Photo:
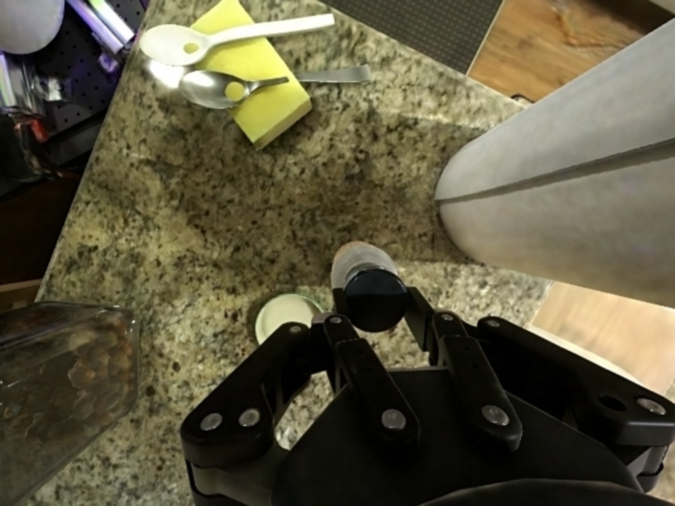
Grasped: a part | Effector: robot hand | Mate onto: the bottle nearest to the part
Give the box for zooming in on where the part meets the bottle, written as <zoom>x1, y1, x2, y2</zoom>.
<zoom>310, 230, 420, 340</zoom>
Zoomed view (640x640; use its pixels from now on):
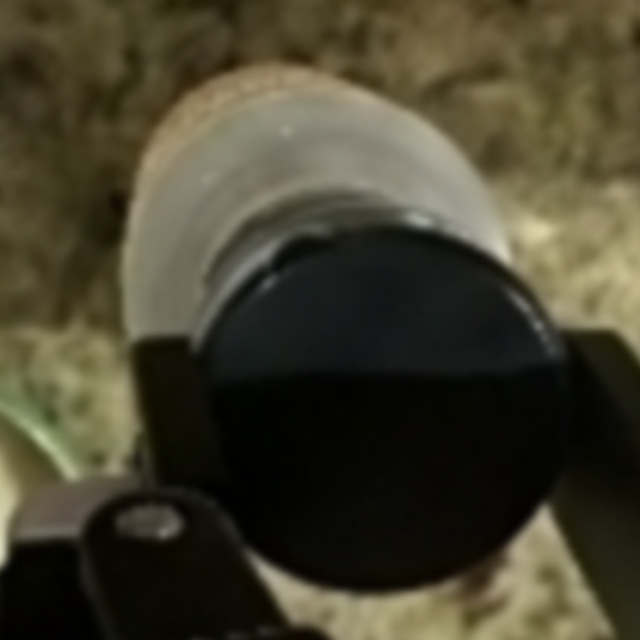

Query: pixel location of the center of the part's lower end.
x=361, y=375

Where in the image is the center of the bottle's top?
x=336, y=321

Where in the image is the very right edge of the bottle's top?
x=477, y=322

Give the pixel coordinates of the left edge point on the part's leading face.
x=179, y=377

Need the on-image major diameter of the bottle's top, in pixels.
279 px

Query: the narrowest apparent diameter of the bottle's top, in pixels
269 px

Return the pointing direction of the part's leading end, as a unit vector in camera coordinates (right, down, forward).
[-0.03, -0.18, 0.98]

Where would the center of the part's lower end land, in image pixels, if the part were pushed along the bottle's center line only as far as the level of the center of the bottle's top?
x=355, y=363

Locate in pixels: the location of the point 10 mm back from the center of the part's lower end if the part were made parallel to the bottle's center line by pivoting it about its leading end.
x=373, y=398

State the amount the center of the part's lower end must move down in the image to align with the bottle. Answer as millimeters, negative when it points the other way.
-4.9

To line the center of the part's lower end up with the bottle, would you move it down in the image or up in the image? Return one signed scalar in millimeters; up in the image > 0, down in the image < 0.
4.9

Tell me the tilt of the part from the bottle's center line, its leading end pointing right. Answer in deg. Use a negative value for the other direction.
-2

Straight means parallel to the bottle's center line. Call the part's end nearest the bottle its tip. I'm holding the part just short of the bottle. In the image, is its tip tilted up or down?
Up

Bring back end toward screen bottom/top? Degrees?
Toward screen top, 5°
